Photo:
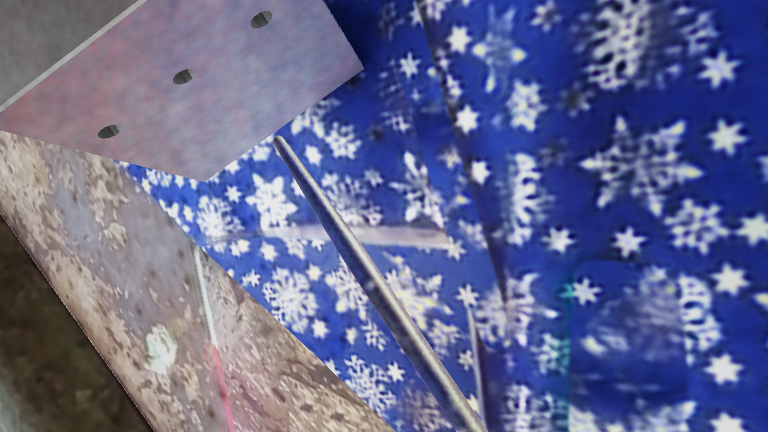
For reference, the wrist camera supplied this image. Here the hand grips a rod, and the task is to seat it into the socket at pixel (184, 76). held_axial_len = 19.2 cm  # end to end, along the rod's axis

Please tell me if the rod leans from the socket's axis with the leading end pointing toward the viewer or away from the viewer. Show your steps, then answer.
If it were straight, the rod would be seen about 69° from end-on
It's seen about 63° from end-on
Its tail end leans 69 - 63 = 6° toward the viewer, so its leading end points away from the viewer
So: away
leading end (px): (275, 135)
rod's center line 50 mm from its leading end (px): (405, 332)
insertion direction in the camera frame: [-0.54, -0.83, 0.14]
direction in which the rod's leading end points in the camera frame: [-0.55, -0.80, 0.25]
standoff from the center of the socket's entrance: 22.3 mm
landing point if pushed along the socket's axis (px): (223, 54)
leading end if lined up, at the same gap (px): (235, 159)
